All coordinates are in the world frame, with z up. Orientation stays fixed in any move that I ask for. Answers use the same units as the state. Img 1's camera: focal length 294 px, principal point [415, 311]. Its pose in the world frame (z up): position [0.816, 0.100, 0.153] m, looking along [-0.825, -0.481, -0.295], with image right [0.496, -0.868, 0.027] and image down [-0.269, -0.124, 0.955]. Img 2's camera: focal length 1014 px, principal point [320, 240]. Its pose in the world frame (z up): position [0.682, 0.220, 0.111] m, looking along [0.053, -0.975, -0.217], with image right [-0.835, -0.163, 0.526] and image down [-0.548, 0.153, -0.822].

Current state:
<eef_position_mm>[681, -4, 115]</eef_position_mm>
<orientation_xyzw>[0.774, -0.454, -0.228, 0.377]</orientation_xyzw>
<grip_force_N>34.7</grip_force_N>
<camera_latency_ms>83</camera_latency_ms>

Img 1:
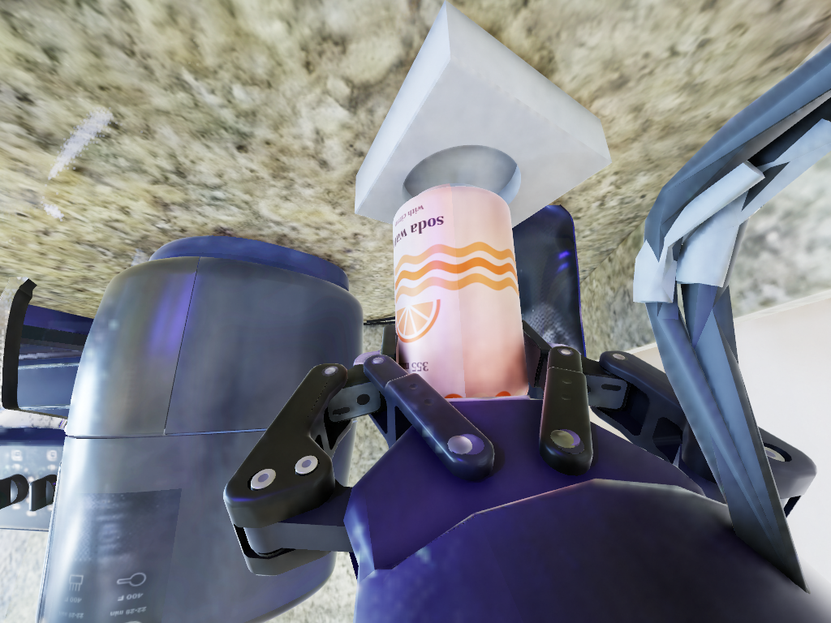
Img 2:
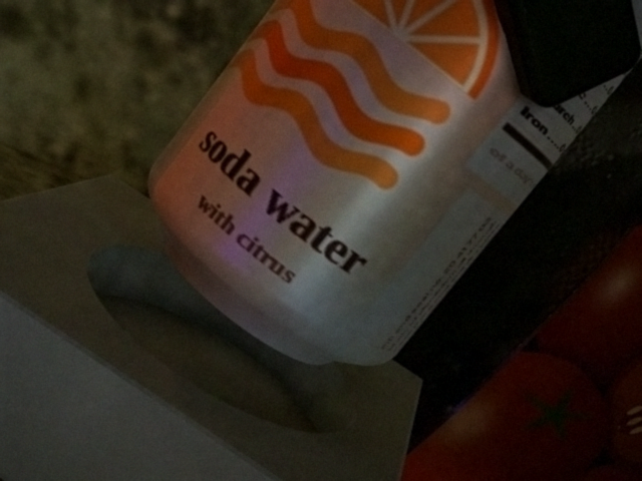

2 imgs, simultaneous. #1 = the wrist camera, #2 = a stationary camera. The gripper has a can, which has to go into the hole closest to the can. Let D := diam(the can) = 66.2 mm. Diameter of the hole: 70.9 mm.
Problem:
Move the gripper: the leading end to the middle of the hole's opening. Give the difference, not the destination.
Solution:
[0, -9, -13]
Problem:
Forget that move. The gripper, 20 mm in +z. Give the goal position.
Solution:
[681, -4, 135]
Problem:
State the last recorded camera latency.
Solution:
83 ms
